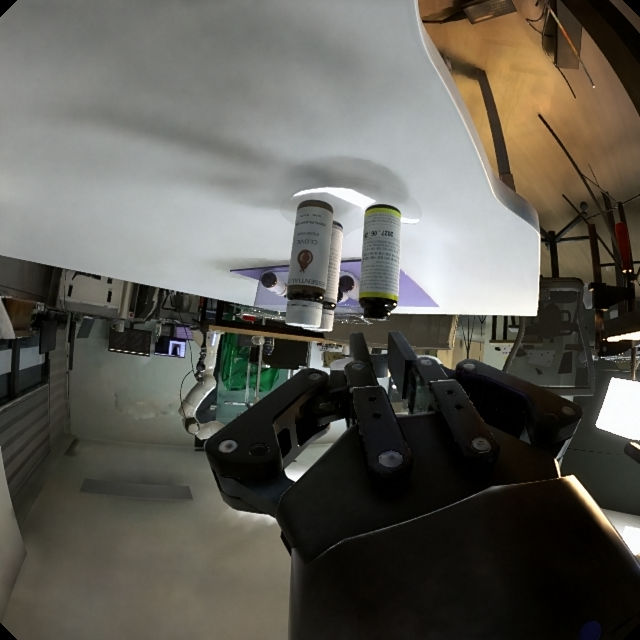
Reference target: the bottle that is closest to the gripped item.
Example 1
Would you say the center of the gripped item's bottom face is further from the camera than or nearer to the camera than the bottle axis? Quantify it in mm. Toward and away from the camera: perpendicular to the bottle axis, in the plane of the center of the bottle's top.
Can't tell exactly from this view: probably between 13.0 mm nearer and 11.0 mm further. I'd look again from closer, or from another side.
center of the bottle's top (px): (376, 318)
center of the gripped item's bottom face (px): (372, 354)
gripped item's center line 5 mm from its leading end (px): (372, 362)
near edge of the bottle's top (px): (376, 317)
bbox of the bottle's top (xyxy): [363, 317, 389, 320]
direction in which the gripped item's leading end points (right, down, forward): [-0.02, -0.99, 0.10]
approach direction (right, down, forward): [0.10, -0.99, 0.08]
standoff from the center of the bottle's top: 21.0 mm
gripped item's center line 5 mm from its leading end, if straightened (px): (371, 362)
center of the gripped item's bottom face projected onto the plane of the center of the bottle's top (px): (375, 319)
